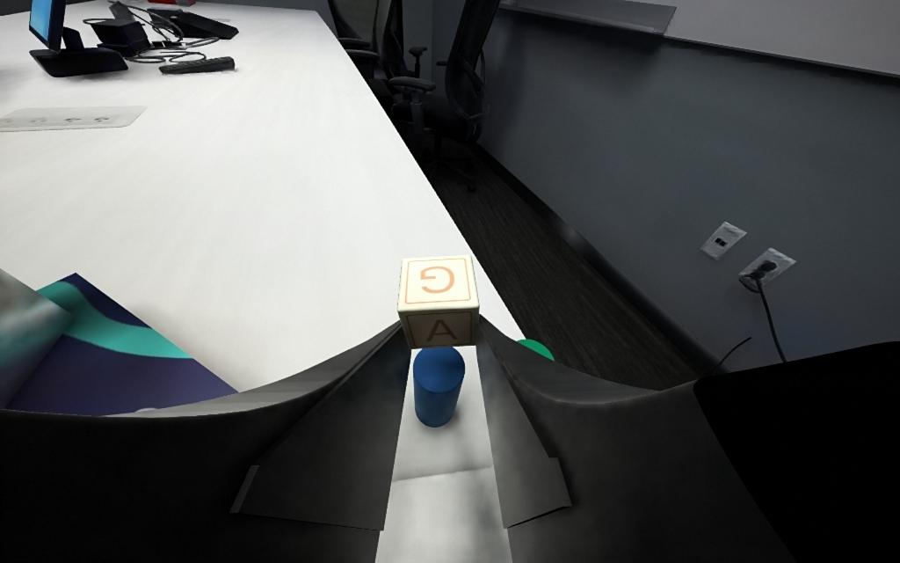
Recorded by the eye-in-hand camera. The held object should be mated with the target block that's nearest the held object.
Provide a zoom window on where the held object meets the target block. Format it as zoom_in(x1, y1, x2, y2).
zoom_in(360, 280, 560, 480)
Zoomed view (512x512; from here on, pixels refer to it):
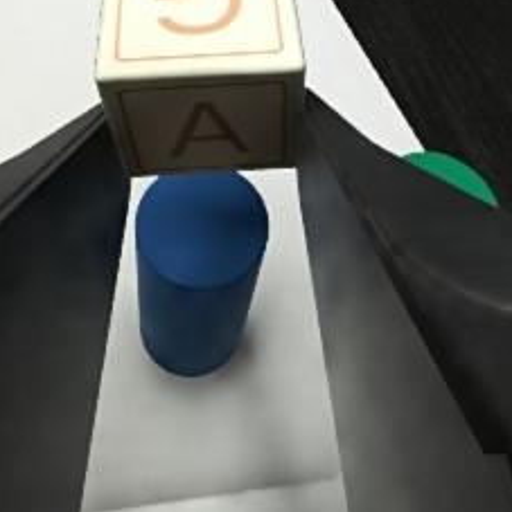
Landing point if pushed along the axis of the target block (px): [201, 194]
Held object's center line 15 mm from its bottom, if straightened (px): [215, 55]
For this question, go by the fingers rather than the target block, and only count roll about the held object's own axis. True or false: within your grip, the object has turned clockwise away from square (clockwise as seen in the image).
False
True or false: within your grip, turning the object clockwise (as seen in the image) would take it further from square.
False
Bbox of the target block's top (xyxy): [134, 161, 270, 289]
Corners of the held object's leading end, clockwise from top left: [130, 53], [283, 43], [301, 170], [124, 181]
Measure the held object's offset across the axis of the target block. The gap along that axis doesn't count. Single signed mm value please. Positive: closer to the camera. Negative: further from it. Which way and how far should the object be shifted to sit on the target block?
6
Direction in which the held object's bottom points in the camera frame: [0.02, 0.67, 0.74]
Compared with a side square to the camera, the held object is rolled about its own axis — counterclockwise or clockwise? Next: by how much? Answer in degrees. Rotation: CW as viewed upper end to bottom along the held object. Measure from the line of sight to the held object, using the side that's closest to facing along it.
1° clockwise
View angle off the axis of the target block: 26°
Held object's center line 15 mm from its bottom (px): [206, 56]
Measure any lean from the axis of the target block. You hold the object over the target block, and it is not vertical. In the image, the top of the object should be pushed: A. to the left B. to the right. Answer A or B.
B
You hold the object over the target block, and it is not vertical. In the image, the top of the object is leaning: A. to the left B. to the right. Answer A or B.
A
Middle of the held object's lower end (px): [210, 107]
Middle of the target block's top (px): [202, 220]
